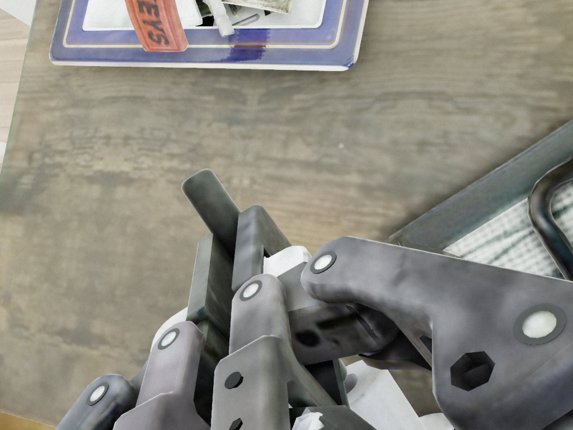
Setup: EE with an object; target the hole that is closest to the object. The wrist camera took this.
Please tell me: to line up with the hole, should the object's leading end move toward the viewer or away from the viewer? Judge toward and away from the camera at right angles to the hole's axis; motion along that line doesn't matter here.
Away
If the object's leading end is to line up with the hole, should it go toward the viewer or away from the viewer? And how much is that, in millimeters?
2.4 mm away
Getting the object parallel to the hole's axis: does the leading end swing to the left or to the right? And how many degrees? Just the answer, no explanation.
1 degree left
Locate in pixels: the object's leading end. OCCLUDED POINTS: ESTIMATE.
(335, 384)
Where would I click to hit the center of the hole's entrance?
(341, 387)
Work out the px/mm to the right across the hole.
3.4
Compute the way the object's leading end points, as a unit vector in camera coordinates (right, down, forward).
[0.56, 0.83, 0.05]
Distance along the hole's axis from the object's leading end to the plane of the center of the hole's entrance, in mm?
2.6 mm
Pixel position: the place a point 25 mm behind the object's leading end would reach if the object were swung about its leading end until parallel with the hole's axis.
(288, 312)
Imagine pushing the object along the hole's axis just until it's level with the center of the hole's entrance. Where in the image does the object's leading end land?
(340, 391)
